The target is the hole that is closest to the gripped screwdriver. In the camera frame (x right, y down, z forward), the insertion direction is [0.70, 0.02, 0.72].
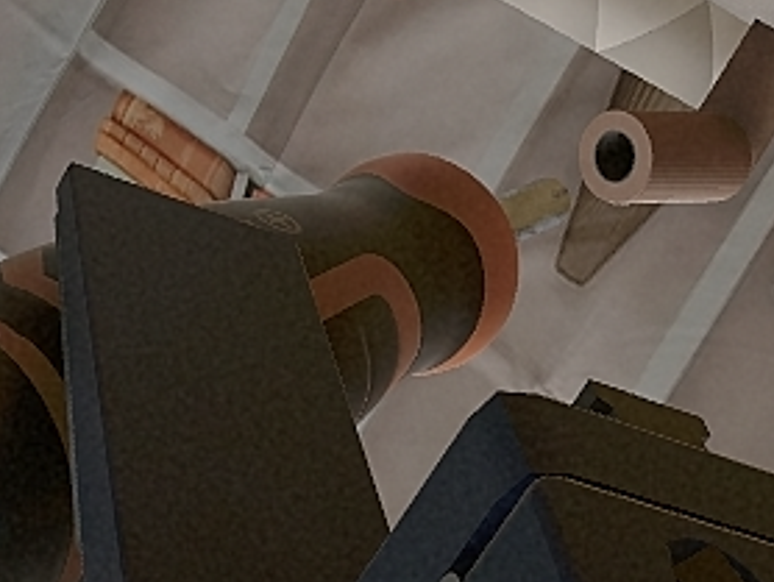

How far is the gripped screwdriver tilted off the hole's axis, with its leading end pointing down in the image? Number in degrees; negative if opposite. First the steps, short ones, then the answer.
Leading end at (548, 201)
50 mm back along its center line: (420, 258)
If it were straight, that would be at (336, 206)
The difference has a component of 51.8 px down in the image
At about 6.67 px/mm, that's 51.8 / 6.67 = 7.8 mm
Its rear end leans asin(7.8 / 50) = 9° that way, so its leading end points up in the image
Answer: -9
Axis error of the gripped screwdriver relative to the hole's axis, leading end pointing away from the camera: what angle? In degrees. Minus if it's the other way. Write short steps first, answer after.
Leading end at (548, 201)
50 mm back along its center line: (420, 258)
If it were straight, that would be at (336, 206)
The difference has a component of 69.5 px towards the camera
At about 4.66 px/mm, that's 69.5 / 4.66 = 14.9 mm
Its rear end leans asin(14.9 / 50) = 17° that way, so its leading end points away from the camera
Answer: 17
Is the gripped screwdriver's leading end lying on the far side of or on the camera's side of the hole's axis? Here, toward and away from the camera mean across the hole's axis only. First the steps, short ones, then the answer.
Leading end at (548, 201), hole at (614, 156)
Gap along the axis ≈ 21.4 mm
Pushed straight in, it lands at (625, 199)
Its miss has a component of 10.2 px towards the camera
Scale that way ≈ 4.38 px/mm
Offset = 10.2 / 4.38 = 2.3 mm
Answer: camera's side
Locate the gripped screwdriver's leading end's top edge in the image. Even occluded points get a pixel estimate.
(546, 177)
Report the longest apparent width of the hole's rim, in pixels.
50
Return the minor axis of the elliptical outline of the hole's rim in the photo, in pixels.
39
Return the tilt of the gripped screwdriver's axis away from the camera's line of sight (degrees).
25
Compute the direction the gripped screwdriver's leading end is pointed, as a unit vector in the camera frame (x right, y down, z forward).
[0.44, -0.12, 0.89]
